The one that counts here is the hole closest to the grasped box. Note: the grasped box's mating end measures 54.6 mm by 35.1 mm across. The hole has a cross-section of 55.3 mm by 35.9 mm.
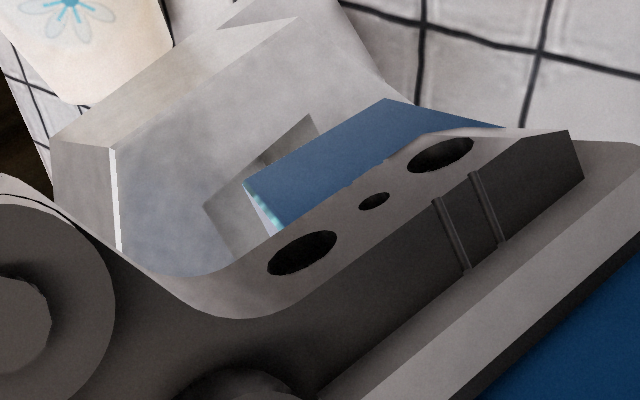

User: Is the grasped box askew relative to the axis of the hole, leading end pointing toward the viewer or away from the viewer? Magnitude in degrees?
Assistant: Away, 19 deg

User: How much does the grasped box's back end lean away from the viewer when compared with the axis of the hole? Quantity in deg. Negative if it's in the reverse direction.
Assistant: -19
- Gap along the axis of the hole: 22.4 mm

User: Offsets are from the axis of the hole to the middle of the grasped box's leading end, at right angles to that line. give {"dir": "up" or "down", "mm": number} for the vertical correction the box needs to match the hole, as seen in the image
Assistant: {"dir": "down", "mm": 4.0}

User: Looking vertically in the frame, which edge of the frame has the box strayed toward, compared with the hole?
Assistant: The top edge

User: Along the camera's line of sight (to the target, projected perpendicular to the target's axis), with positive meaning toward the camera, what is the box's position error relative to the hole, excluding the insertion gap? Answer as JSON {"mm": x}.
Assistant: {"mm": 2.5}

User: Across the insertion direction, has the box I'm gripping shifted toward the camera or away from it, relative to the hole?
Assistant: It has shifted toward the camera.
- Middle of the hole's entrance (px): x=307, y=245
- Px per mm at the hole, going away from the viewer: 3.2

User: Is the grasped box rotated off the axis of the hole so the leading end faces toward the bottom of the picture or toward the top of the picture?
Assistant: Up
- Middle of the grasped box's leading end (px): x=362, y=243
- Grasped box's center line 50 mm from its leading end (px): x=465, y=336
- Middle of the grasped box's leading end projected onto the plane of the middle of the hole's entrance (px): x=303, y=228
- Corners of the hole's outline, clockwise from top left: x=198, y=200, x=309, y=112, x=393, y=282, x=305, y=372
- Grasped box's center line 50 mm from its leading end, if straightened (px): x=560, y=291

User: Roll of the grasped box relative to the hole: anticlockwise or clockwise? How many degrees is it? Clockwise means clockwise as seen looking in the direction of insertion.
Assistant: Clockwise, 3 deg

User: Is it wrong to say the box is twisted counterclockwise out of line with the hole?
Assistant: Yes
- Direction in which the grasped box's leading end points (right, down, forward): [-0.26, -0.23, 0.94]
